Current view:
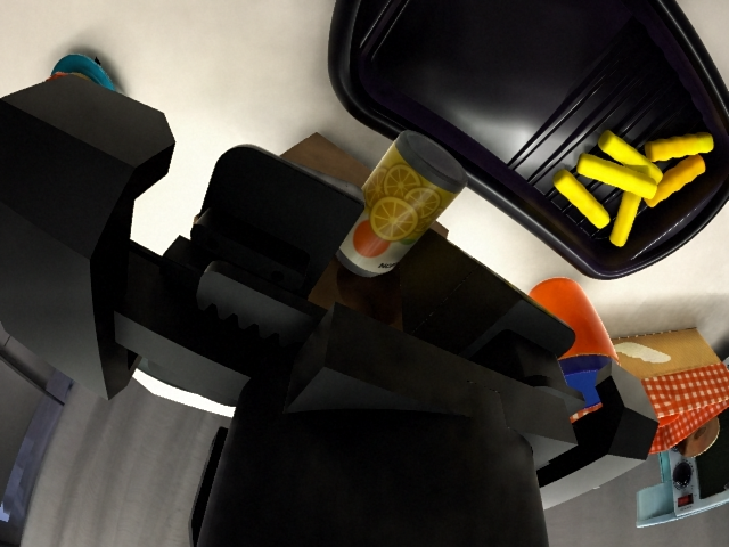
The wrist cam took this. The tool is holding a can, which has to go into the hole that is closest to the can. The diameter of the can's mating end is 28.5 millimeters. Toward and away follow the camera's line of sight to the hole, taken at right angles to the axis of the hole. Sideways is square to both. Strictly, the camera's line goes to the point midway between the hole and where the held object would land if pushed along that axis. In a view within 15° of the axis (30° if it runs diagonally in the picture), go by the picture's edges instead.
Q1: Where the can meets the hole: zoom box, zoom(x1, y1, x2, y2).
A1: zoom(290, 120, 540, 370)
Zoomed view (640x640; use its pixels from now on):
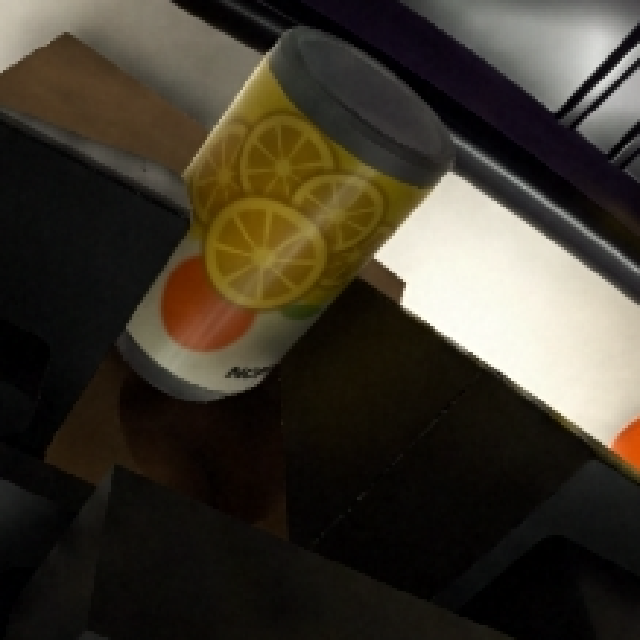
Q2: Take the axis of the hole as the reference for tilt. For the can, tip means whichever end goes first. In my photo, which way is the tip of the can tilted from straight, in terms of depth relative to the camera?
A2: Toward the camera
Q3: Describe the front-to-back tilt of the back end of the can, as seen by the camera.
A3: Leaning away from the camera
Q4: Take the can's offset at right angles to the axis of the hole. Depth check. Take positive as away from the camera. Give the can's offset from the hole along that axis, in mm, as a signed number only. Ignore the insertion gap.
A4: +1.8
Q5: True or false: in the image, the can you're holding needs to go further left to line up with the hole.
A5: False
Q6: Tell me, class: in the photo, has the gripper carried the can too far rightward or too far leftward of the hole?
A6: It has carried it too far leftward.
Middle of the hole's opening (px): [211, 431]
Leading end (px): [174, 344]
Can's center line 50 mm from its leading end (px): [363, 107]
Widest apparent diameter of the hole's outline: 205 px
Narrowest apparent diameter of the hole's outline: 146 px
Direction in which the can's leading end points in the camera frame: [-0.50, 0.59, 0.63]
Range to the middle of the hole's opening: 14.4 cm
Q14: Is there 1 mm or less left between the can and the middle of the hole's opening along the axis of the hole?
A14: No
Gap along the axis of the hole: 7.2 mm
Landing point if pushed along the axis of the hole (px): [154, 369]
